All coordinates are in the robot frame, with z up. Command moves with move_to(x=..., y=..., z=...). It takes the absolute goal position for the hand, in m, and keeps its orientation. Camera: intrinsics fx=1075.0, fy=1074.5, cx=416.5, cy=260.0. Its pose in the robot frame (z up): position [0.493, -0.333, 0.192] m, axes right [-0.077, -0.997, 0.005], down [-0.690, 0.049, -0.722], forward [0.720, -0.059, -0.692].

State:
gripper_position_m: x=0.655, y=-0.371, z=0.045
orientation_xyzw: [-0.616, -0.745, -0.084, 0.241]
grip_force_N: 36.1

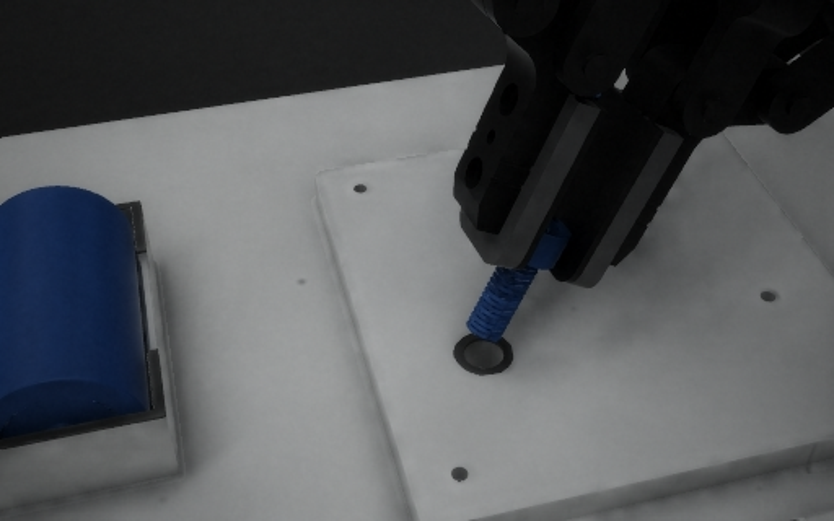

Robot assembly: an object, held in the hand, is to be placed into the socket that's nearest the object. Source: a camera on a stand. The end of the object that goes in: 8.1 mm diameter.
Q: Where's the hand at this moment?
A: x=0.655, y=-0.371, z=0.045

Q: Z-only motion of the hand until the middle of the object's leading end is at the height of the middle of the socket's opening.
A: move_to(x=0.655, y=-0.371, z=0.039)

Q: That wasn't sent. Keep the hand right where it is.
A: move_to(x=0.655, y=-0.371, z=0.045)
